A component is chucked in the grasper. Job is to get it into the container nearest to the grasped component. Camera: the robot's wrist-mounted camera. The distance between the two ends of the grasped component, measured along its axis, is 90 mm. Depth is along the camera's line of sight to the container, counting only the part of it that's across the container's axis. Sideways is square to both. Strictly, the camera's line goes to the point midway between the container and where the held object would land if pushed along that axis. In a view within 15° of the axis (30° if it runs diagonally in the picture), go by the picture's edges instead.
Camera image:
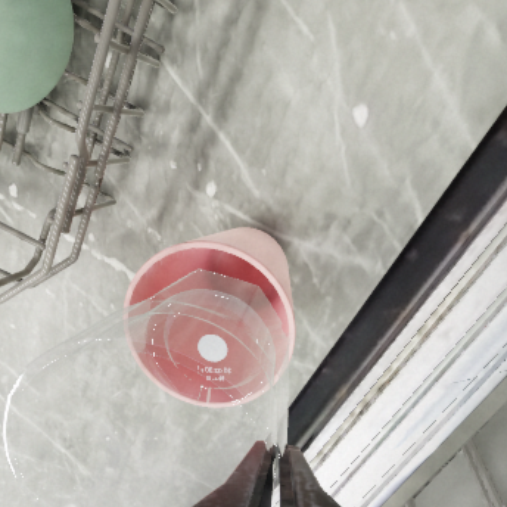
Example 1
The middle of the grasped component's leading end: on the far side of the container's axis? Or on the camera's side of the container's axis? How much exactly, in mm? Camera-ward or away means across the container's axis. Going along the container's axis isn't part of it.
camera's side, 11.8 mm

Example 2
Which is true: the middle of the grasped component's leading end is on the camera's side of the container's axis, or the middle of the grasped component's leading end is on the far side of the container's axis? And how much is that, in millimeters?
camera's side, 11.8 mm

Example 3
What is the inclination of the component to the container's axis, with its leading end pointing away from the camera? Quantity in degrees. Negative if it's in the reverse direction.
-4

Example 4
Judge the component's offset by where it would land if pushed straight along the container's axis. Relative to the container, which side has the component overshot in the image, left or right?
Right

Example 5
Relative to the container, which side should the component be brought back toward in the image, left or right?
Left

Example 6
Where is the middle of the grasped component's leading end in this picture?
(216, 342)

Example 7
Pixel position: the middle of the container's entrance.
(208, 331)

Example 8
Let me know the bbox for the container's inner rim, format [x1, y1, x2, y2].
[128, 248, 289, 403]

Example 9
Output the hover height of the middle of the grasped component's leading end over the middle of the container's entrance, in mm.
31.5 mm

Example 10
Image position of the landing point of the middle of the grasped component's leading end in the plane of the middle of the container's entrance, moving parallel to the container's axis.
(229, 318)
